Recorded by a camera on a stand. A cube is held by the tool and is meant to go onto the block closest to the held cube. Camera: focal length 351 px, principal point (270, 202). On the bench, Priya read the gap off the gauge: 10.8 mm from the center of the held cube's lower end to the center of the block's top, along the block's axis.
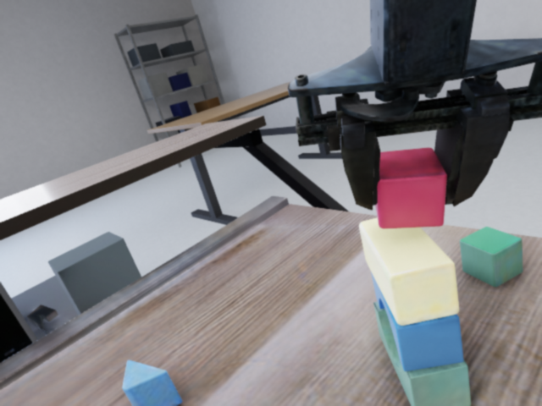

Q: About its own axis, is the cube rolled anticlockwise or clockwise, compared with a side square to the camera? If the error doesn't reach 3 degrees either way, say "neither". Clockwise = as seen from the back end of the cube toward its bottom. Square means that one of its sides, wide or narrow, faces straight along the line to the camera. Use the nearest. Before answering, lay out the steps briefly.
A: Across its bottom, its midline runs from (375, 213) to (437, 209)
Square to the camera, that would run from (375, 210) to (438, 212)
So it's rolled about 9° anticlockwise
Answer: anticlockwise
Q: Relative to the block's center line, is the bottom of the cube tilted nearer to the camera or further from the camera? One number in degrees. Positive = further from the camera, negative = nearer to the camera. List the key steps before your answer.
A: Bottom at (406, 211)
20 mm back along its center line: (406, 178)
If it were straight, that would be at (401, 176)
The difference has a component of 2.5 px nearer to the camera
At about 0.71 px/mm, that's 2.5 / 0.71 = 3.5 mm
Its back end leans asin(3.5 / 20) = 10° that way, so its bottom points further from the camera
Answer: 10
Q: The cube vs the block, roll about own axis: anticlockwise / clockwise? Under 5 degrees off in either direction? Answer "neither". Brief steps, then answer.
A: Across its bottom, its midline runs from (375, 213) to (437, 209)
Matched to the block, that would run from (377, 216) to (435, 206)
So it's rolled about 12° clockwise
Answer: clockwise
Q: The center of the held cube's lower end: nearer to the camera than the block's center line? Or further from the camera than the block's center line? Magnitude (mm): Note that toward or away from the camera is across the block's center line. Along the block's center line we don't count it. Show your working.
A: Bottom at (406, 211), block at (398, 238)
Gap along the axis ≈ 10.8 mm
Pushed straight on, it lands at (408, 229)
Its miss has a component of 7.7 px further from the camera
Scale that way ≈ 0.93 px/mm
Offset = 7.7 / 0.93 = 8.3 mm
Answer: further, 8.3 mm
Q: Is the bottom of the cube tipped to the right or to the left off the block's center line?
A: left
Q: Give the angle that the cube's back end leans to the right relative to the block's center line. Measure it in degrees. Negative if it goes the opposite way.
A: 7
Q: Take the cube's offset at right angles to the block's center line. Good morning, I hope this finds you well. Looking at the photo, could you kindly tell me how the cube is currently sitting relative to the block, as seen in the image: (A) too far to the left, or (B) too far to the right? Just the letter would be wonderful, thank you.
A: B
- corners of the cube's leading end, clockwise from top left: (373, 198), (431, 194), (444, 227), (378, 230)
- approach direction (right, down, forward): [0.26, 0.90, 0.35]
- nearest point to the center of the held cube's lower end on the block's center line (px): (396, 219)
